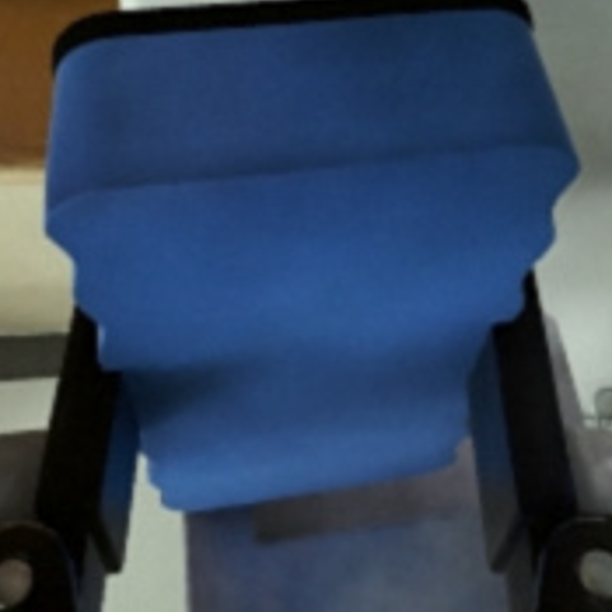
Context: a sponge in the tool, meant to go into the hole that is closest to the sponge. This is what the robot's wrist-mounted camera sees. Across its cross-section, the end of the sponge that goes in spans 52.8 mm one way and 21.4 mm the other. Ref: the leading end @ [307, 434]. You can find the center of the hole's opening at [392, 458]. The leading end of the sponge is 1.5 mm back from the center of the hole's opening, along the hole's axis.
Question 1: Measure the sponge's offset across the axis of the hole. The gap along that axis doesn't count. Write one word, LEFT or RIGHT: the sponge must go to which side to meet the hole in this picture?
RIGHT
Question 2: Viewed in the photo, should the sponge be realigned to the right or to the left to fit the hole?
Right
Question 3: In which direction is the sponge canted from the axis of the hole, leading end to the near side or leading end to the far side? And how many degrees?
1.5° to the near side
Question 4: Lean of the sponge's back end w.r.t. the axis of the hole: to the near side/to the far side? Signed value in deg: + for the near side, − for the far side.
-1.5
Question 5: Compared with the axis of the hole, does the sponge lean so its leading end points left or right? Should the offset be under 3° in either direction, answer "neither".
neither
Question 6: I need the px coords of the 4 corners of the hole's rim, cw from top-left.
[243, 419], [515, 381], [545, 498], [253, 545]
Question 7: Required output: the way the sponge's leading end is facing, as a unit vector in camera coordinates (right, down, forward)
[-0.06, 0.62, 0.78]
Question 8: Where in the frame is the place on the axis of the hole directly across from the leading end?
[393, 455]
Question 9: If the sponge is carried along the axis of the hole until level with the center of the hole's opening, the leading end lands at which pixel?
[307, 436]
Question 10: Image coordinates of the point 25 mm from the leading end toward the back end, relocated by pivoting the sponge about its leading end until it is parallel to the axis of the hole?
[310, 388]
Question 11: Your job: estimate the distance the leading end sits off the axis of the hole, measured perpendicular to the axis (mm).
16.4
